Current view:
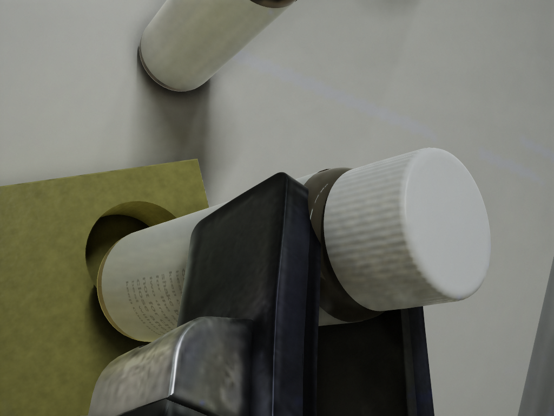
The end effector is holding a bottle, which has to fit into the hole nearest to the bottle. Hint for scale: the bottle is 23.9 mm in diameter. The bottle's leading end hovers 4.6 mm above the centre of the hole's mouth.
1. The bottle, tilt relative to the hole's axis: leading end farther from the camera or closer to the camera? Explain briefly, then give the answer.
Leading end at (143, 286)
50 mm back along its center line: (305, 252)
If it were straight, that would be at (245, 259)
The difference has a component of 62.7 px farther from the camera
At about 5.46 px/mm, that's 62.7 / 5.46 = 11.5 mm
Its rear end leans asin(11.5 / 50) = 13° that way, so its leading end points closer to the camera
Final answer: Closer
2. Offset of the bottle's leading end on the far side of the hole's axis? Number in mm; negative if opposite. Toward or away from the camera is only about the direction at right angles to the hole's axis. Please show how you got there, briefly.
Leading end at (143, 286), hole at (140, 254)
Gap along the axis ≈ 4.6 mm
Pushed straight in, it lands at (136, 288)
Its miss has a component of 14.9 px closer to the camera
Scale that way ≈ 4.32 px/mm
Offset = 14.9 / 4.32 = 3.4 mm
Final answer: -3.4
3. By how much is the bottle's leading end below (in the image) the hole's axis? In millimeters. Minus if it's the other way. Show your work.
Leading end at (143, 286), hole at (140, 254)
Gap along the axis ≈ 4.6 mm
Pushed straight in, it lands at (136, 288)
Its miss has a component of 30.7 px down in the image
Scale that way ≈ 4.44 px/mm
Offset = 30.7 / 4.44 = 6.9 mm
Final answer: +6.9
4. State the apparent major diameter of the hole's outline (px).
110
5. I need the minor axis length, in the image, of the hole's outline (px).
105
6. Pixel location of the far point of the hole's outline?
(189, 239)
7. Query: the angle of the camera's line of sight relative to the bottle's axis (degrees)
32
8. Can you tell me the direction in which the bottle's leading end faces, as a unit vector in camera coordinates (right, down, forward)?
[-0.68, 0.20, 0.71]
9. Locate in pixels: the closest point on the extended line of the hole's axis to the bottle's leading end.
(147, 252)
